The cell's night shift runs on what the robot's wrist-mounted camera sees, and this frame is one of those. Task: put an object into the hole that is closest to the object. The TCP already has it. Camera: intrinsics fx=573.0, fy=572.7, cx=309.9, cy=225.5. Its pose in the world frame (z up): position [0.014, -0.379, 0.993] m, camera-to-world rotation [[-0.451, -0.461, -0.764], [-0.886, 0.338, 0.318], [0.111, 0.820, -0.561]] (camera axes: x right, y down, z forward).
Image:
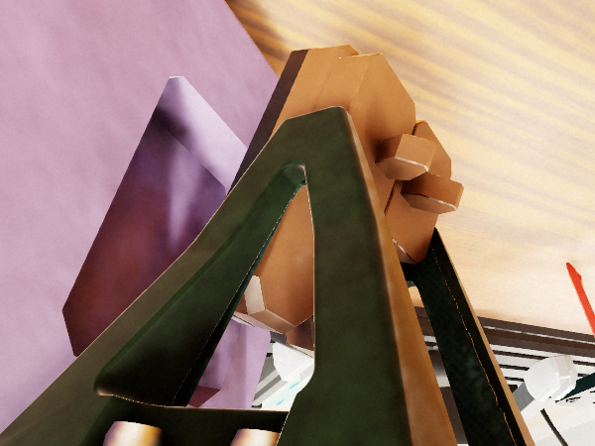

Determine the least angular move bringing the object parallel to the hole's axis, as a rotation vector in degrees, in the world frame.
[9, -2, -4]

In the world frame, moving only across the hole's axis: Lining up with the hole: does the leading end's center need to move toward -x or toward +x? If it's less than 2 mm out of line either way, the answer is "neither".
+x
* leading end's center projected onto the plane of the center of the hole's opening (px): [229, 211]
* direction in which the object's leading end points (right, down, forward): [-0.78, -0.10, 0.62]
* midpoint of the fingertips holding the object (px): [367, 181]
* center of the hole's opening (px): [194, 247]

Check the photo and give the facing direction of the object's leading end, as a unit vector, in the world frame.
[-0.08, 0.85, -0.52]

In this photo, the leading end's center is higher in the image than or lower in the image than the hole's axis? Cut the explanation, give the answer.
higher
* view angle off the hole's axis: 48°

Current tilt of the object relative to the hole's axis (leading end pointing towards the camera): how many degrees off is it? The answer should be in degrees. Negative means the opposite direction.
-8

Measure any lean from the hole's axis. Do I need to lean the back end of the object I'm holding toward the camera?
No.

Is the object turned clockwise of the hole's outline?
No.

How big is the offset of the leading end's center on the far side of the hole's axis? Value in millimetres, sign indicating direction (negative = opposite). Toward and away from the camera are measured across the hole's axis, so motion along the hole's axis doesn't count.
13.5

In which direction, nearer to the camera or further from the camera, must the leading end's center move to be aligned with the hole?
nearer

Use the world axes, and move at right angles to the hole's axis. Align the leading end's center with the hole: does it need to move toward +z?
yes
